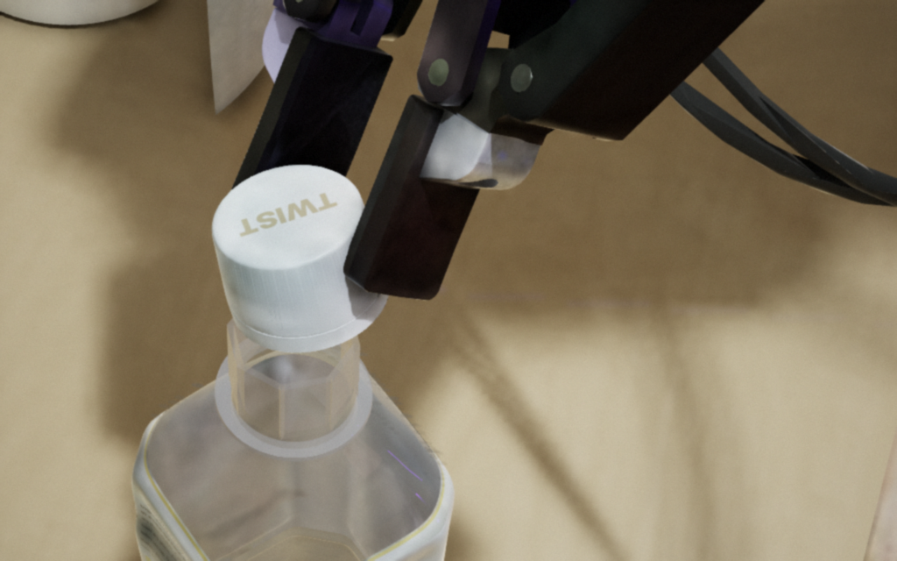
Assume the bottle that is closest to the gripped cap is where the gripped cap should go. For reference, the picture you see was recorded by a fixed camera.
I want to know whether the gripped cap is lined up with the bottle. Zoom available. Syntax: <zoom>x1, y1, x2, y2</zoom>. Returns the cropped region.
<zoom>170, 170, 490, 490</zoom>
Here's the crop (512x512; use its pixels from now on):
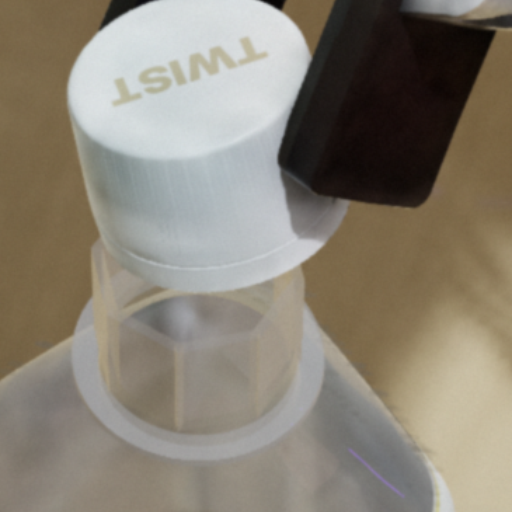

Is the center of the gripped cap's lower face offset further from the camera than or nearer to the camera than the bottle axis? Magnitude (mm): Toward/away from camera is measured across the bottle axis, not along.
further, 3.6 mm

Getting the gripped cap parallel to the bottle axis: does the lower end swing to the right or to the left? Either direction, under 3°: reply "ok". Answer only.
left

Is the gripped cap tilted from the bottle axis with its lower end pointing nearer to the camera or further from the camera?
nearer

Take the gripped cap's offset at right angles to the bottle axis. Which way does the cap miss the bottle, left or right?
right
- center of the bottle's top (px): [198, 264]
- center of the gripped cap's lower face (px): [224, 198]
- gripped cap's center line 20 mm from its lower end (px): [191, 80]
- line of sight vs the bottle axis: 35°
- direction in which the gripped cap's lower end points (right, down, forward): [0.16, 0.71, 0.69]
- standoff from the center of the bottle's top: 9.2 mm
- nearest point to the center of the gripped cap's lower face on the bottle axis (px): [198, 221]
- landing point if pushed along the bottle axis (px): [224, 241]
